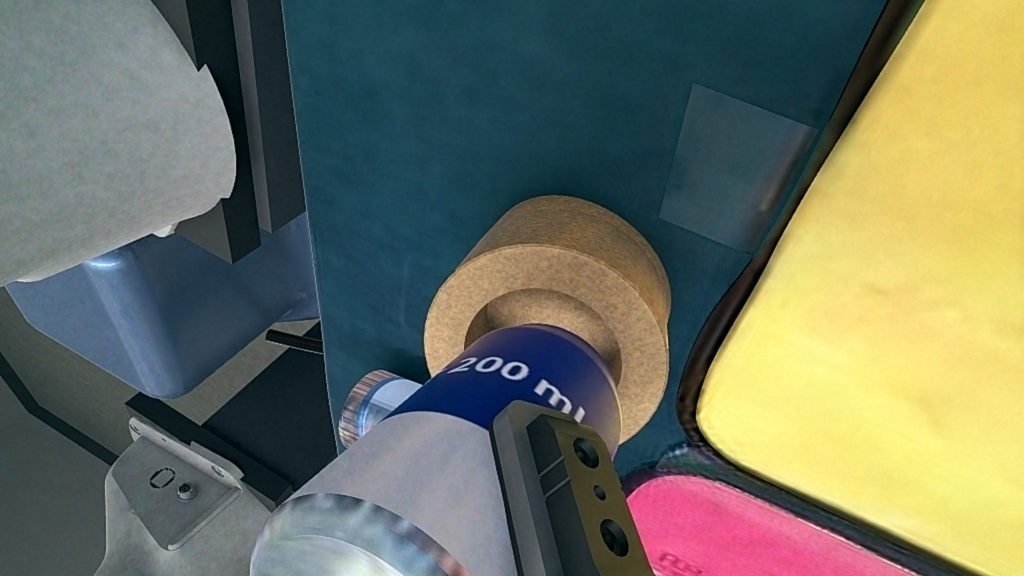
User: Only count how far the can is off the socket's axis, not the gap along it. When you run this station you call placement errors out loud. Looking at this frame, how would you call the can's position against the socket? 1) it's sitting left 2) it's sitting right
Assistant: 2
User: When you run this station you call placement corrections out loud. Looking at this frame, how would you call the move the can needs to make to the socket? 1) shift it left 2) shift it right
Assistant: 1
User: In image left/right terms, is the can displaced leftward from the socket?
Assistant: No
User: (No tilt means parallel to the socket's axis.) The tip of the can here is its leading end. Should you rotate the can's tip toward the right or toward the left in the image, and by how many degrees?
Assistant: Toward the left, 10.8°
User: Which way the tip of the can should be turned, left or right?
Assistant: It should be turned to the left.
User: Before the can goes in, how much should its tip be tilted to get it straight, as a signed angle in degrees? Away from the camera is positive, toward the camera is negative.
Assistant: -3.5°
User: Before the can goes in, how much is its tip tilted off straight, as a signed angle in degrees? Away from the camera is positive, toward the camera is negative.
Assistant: +3.5°
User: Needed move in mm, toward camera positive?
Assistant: 2 mm
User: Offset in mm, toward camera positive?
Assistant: -2 mm
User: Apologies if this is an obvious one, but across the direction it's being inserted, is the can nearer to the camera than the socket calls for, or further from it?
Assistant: further
